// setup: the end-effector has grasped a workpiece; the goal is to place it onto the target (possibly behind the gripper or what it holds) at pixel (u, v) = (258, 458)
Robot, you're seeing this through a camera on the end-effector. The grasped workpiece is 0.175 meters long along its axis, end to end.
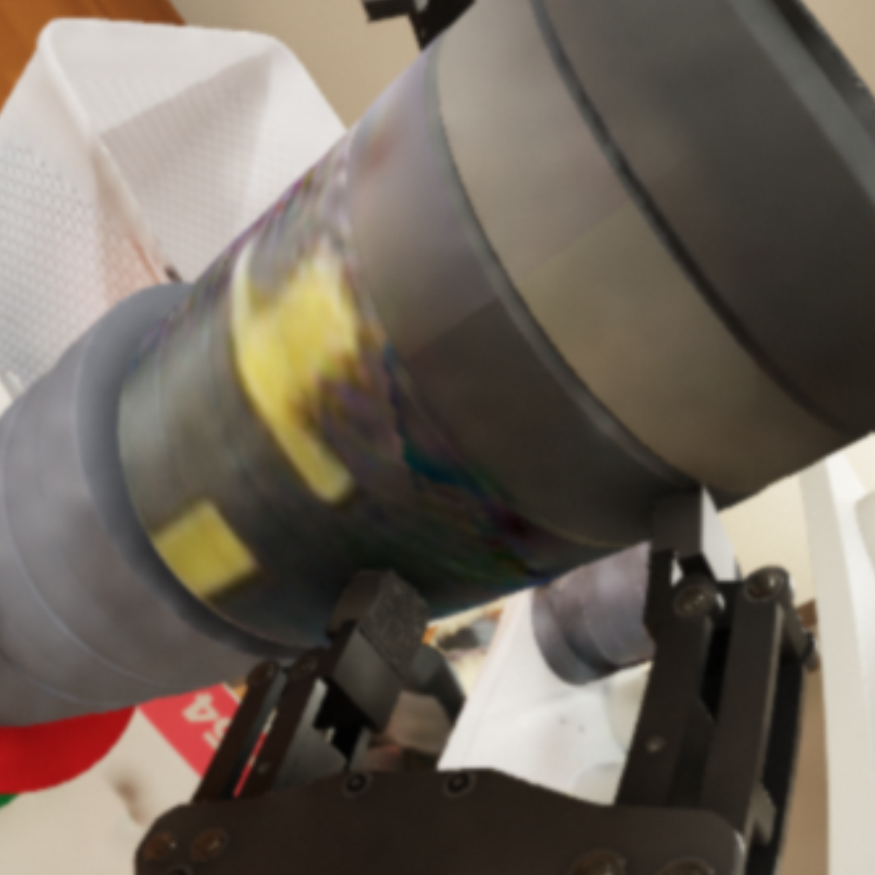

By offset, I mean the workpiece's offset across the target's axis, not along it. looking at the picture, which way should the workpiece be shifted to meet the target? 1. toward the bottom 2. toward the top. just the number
2
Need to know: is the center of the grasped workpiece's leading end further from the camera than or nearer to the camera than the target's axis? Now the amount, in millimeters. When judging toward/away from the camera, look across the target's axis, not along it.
1.7 mm nearer
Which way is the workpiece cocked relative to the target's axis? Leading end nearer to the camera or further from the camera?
Further
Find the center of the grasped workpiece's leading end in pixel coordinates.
(298, 457)
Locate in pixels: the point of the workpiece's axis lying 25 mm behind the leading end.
(349, 426)
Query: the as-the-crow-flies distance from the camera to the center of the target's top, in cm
25.5 cm
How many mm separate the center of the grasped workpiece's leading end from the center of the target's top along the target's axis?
15.5 mm
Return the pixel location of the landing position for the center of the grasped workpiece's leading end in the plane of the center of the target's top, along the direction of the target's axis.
(264, 476)
